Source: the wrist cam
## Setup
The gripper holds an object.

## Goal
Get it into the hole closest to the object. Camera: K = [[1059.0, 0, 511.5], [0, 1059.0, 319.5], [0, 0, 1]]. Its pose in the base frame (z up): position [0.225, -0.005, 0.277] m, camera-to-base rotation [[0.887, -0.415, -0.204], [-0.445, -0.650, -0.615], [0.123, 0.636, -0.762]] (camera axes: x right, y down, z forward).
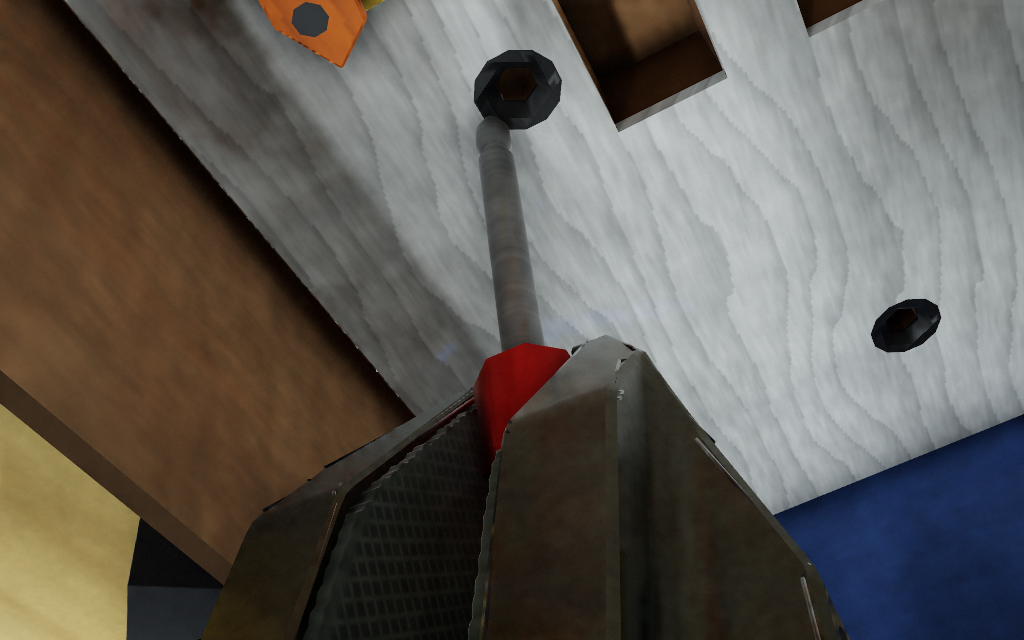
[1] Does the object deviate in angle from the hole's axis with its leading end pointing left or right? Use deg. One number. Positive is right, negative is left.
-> 2
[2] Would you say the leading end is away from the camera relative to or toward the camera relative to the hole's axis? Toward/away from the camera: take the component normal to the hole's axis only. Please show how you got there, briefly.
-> Leading end at [490, 120], hole at [517, 90]
Gap along the axis ≈ 0.8 mm
Pushed straight in, it lands at [489, 117]
Its miss has a component of 18.9 px away from the camera
Scale that way ≈ 7.76 px/mm
Offset = 18.9 / 7.76 = 2.4 mm
Answer: away
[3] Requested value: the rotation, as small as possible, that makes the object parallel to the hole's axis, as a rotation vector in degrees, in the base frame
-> [-3, 3, 0]
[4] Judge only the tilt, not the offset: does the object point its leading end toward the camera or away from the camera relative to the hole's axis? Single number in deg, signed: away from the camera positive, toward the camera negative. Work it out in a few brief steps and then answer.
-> Leading end at [490, 120]
30 mm back along its center line: [516, 298]
If it were straight, that would be at [524, 278]
The difference has a component of 17.9 px away from the camera
At about 8.27 px/mm, that's 17.9 / 8.27 = 2.2 mm
Its rear end leans asin(2.2 / 30) = 4° that way, so its leading end points toward the camera
Answer: -4
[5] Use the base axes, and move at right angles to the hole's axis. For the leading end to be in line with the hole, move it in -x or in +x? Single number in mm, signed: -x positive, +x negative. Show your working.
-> Move right ≈ 3.9 mm, along [0.97, -0.25, 0.00]
Move away from the camera ≈ -2.4 mm, along [-0.25, -0.97, 0.00]
x: 3.9 × 0.97 + -2.4 × -0.25 = 4.4 mm
Answer: -4.4
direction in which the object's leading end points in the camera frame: [-0.10, -0.70, 0.71]
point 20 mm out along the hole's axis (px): [543, 185]
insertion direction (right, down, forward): [-0.12, -0.64, 0.76]
